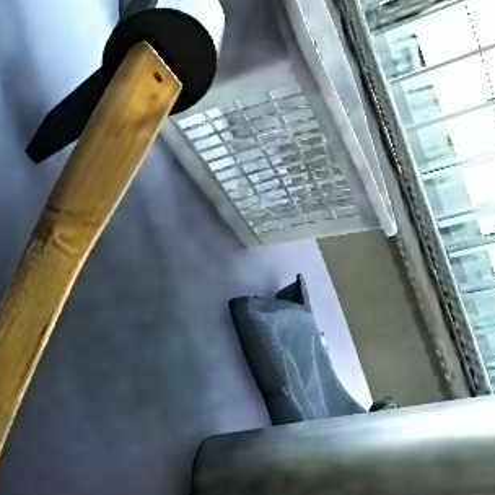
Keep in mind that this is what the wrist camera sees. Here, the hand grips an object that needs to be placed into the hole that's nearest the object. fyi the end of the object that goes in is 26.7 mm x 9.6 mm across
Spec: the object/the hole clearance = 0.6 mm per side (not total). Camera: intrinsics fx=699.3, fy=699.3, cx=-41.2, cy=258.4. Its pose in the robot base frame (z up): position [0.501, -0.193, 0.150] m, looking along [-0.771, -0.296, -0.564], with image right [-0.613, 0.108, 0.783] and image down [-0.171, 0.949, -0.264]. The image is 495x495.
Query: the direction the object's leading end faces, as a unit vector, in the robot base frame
[-0.63, -0.76, 0.16]
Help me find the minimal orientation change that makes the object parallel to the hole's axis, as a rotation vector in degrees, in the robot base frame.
[7, -6, -5]
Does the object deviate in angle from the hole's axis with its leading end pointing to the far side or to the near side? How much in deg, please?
Near side, 10°
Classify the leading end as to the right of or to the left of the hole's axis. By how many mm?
0.0 mm
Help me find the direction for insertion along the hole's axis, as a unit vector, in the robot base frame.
[-0.69, -0.72, 0.00]
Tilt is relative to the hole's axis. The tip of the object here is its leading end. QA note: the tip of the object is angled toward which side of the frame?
Right
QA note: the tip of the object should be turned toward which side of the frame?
Left
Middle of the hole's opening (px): [157, 65]
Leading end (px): [157, 66]
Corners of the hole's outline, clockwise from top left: [125, 47], [147, 30], [189, 83], [167, 98]
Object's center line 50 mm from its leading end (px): [122, 133]
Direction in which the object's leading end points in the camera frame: [0.43, -0.66, 0.62]
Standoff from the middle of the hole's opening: 1.1 mm
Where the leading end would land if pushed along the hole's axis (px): [157, 65]
